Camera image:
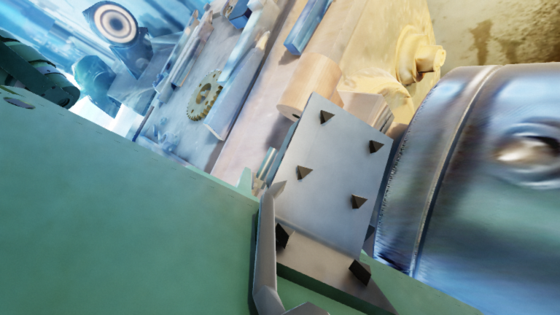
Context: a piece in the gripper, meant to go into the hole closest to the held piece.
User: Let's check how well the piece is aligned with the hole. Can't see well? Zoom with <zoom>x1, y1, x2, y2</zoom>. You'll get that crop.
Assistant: <zoom>210, 50, 330, 170</zoom>
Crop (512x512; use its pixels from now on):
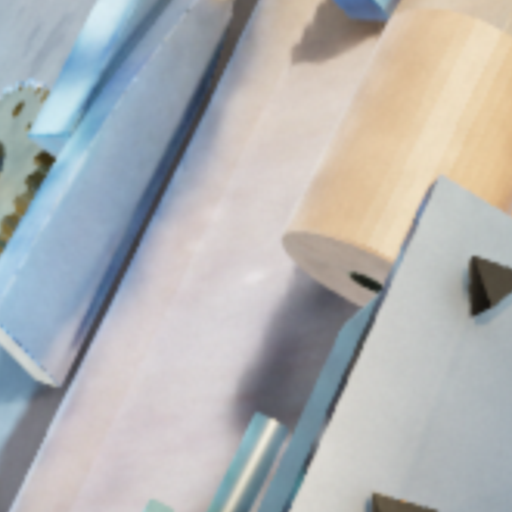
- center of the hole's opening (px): (367, 283)
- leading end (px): (272, 421)
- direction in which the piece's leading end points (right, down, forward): [0.44, -0.90, 0.09]
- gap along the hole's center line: 27.5 mm
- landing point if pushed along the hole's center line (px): (350, 263)
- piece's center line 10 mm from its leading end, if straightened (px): (243, 479)
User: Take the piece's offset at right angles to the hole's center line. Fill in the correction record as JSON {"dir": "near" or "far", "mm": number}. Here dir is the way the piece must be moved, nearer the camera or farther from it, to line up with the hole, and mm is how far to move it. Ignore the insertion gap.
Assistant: {"dir": "far", "mm": 5.3}
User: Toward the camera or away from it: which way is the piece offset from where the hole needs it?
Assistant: Toward
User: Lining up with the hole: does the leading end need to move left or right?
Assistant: right
